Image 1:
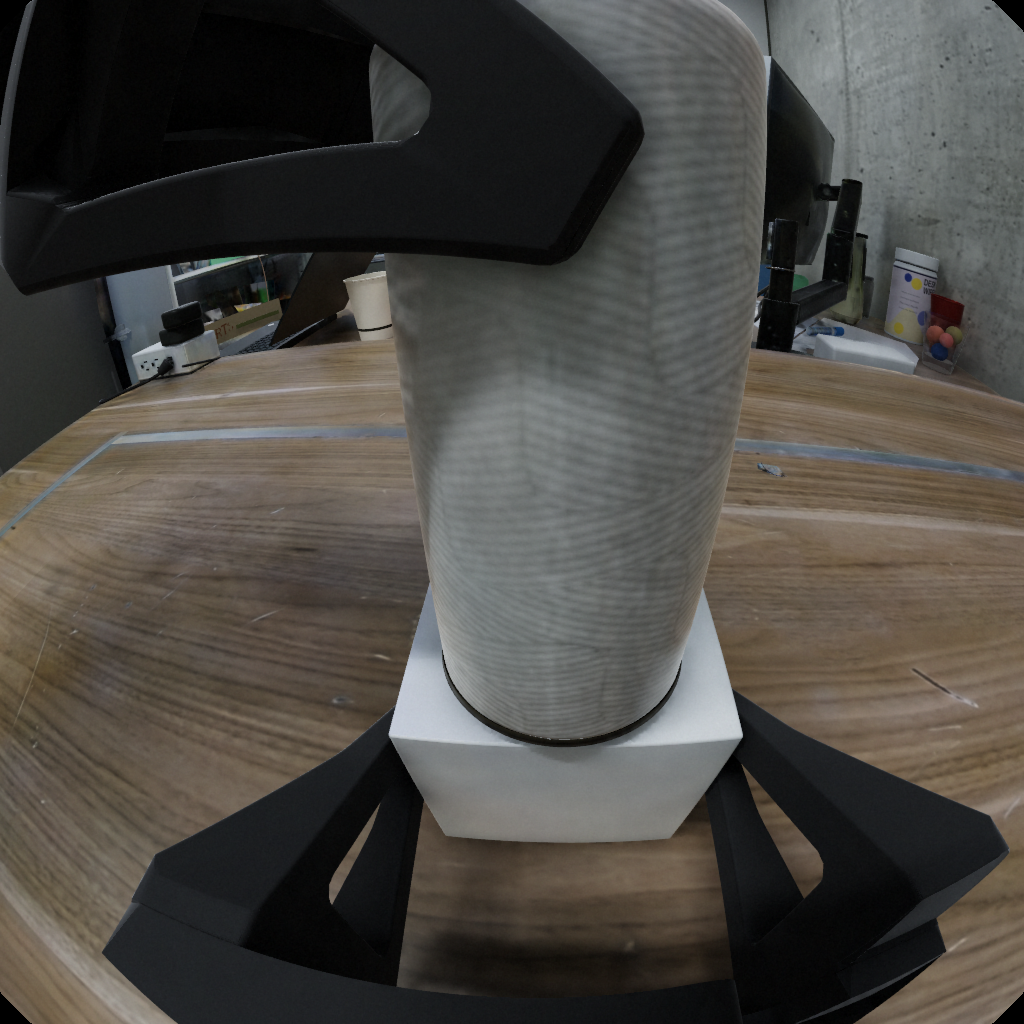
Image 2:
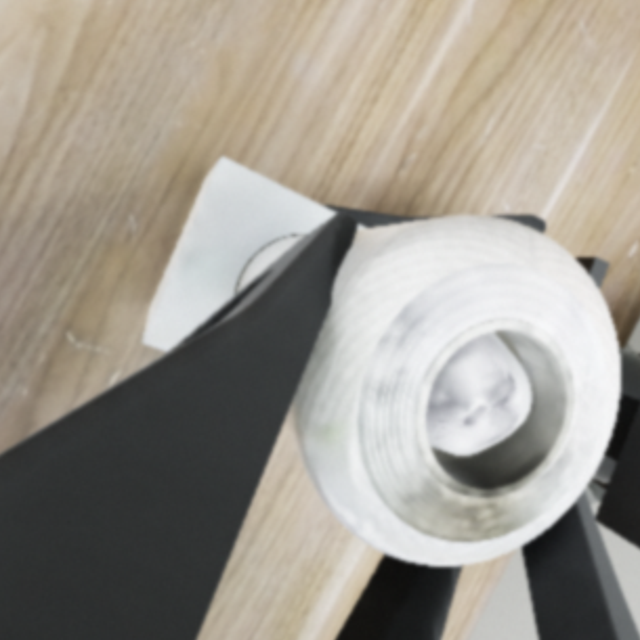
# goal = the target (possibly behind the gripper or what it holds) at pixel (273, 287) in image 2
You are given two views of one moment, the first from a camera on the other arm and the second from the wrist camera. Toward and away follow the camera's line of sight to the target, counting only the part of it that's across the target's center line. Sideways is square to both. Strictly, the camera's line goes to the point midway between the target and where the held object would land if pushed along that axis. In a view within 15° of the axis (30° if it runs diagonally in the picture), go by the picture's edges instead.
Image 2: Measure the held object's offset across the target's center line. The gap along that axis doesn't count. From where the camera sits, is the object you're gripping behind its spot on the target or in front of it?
Behind
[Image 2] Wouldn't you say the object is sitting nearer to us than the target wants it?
No
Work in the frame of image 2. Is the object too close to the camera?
No.
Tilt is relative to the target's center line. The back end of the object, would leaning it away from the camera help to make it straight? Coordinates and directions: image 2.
Yes
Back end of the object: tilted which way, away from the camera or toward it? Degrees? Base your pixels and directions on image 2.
Toward the camera, 4°
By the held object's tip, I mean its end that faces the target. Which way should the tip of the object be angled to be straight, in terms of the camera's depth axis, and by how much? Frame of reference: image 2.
Toward the camera, 4°
